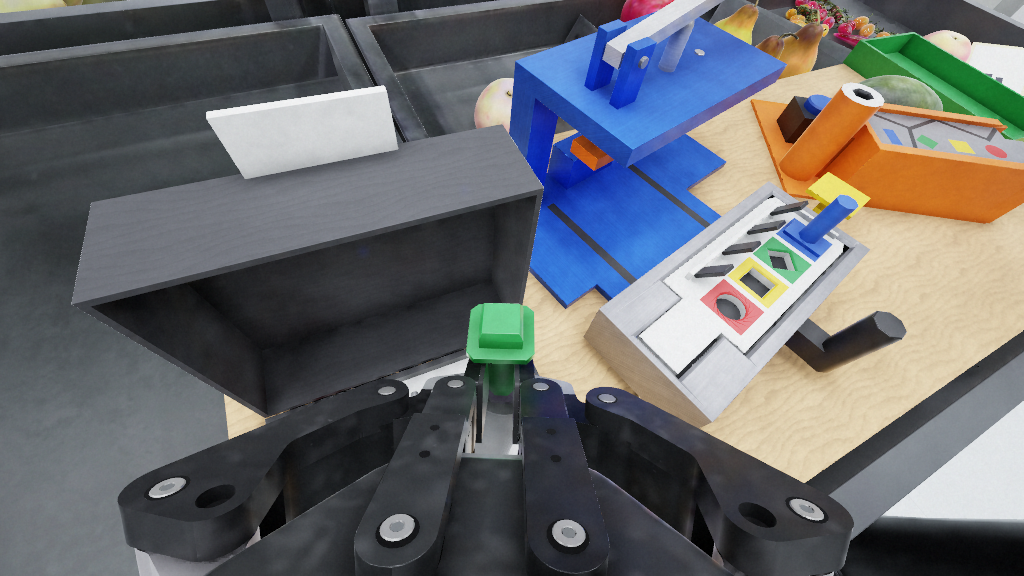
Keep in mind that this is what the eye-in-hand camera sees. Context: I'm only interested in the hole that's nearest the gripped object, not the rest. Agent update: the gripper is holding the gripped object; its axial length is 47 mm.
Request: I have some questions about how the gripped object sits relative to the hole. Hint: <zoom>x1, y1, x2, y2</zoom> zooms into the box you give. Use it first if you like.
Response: <zoom>430, 290, 560, 420</zoom>
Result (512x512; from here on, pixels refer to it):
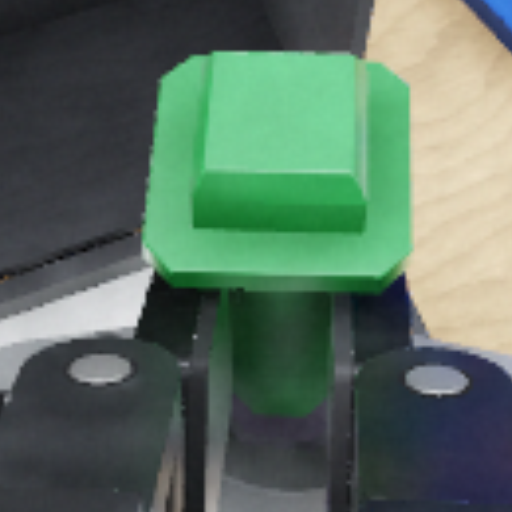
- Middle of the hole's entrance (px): (281, 372)
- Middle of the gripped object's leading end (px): (283, 360)
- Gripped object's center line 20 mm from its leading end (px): (282, 267)
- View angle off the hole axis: 36°
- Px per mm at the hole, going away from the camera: 7.6
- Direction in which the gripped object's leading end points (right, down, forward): [-0.02, 0.65, 0.76]
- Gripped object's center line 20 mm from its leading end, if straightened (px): (320, 245)
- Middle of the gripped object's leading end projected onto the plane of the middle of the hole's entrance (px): (278, 373)
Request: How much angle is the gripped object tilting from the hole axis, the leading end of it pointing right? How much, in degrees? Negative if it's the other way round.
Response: 8
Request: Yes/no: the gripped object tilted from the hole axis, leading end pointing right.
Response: Yes
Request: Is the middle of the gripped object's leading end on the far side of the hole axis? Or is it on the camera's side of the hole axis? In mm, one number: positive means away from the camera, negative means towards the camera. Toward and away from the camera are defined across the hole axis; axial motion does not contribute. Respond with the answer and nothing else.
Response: -0.2
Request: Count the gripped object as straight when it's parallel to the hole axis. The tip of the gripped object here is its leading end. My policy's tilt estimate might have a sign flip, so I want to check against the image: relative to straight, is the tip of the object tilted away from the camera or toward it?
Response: The tip is tilted away from the camera.
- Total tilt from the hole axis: 14°
